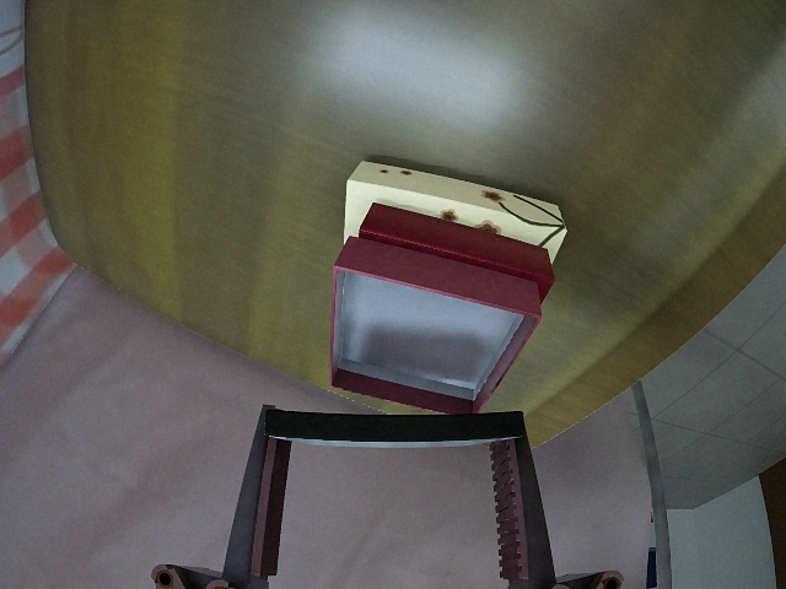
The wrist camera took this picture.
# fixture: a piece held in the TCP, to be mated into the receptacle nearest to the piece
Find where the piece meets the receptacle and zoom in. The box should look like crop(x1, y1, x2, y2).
crop(210, 150, 640, 580)
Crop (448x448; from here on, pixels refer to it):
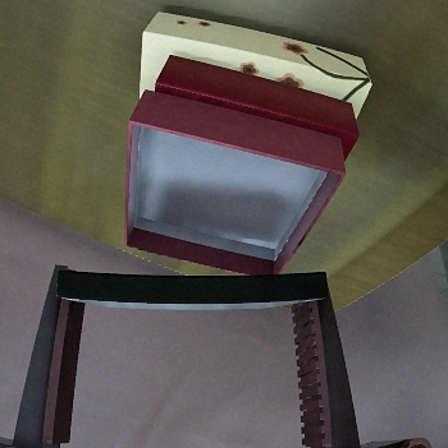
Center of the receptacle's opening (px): (216, 218)
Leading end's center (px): (189, 286)
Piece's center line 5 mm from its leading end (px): (189, 299)
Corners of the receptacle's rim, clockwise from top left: (131, 123), (342, 175), (273, 280), (126, 245)
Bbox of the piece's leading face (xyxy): [57, 269, 327, 292]
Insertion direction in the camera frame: [0.19, -0.66, 0.73]
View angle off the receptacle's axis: 52°
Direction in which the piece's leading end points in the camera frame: [0.00, -0.90, 0.43]
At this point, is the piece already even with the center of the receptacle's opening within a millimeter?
No
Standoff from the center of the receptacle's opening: 3.47 cm
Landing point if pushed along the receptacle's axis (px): (204, 216)
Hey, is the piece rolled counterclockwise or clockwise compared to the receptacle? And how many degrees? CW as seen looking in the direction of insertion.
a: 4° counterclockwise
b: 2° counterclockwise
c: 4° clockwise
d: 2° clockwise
a
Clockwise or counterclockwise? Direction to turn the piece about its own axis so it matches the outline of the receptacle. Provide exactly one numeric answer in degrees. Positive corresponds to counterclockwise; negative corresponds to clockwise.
-4
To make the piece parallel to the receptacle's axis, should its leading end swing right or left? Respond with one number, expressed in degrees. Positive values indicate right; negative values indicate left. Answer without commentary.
12
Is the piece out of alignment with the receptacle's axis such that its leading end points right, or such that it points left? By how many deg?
Left, 12°
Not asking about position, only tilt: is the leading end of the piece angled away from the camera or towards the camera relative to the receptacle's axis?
Towards
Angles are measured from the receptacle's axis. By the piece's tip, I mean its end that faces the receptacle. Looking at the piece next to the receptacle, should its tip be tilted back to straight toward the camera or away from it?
Its tip should be tilted back away from the camera.
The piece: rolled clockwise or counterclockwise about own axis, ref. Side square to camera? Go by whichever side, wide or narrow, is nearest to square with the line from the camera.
Clockwise
